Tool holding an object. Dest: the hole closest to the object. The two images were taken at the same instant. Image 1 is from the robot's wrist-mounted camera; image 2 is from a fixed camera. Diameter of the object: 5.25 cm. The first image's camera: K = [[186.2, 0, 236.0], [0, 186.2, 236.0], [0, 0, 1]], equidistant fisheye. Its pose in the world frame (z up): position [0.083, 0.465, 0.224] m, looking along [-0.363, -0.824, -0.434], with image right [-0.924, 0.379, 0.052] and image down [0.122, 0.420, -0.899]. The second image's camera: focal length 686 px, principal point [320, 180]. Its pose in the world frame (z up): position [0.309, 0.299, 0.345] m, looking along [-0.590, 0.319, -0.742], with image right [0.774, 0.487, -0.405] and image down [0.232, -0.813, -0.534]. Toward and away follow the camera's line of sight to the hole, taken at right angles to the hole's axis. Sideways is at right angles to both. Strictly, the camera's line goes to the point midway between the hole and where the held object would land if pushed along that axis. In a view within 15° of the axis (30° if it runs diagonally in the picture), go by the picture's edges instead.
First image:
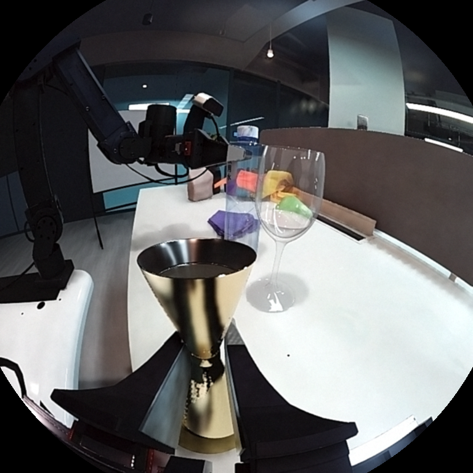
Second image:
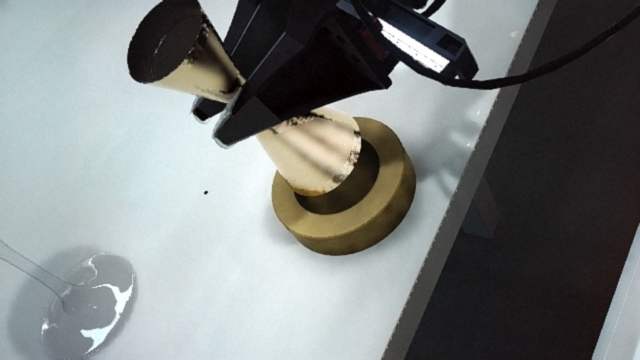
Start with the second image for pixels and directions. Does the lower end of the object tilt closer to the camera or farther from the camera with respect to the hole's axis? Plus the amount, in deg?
farther, 3.7°
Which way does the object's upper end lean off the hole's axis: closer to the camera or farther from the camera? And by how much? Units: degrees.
closer, 3.7°
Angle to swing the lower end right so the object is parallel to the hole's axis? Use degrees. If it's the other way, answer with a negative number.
-12.0
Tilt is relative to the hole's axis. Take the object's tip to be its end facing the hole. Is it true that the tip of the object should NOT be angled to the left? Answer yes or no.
no
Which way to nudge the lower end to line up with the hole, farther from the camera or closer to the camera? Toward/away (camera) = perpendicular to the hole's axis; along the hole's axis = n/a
closer
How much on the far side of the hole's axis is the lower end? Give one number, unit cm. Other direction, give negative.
0.64
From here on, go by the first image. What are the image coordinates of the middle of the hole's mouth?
[206, 409]
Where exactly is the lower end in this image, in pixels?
[213, 408]
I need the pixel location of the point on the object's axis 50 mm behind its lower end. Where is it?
[208, 374]
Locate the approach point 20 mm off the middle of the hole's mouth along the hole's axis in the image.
[204, 404]
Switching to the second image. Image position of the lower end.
[320, 152]
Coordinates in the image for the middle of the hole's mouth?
[335, 174]
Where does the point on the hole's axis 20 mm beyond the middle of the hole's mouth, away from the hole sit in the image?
[321, 154]
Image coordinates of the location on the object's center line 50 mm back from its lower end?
[266, 113]
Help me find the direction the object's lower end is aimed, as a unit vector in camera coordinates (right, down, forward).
[0.54, 0.36, 0.76]
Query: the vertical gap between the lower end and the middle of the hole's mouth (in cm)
1.54 cm
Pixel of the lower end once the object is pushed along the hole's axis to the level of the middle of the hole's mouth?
[331, 167]
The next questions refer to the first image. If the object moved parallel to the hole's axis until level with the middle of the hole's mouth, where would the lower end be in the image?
[214, 411]
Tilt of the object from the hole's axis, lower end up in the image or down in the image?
down
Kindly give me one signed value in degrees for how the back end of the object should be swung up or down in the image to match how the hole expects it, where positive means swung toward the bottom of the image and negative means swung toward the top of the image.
+12.4°
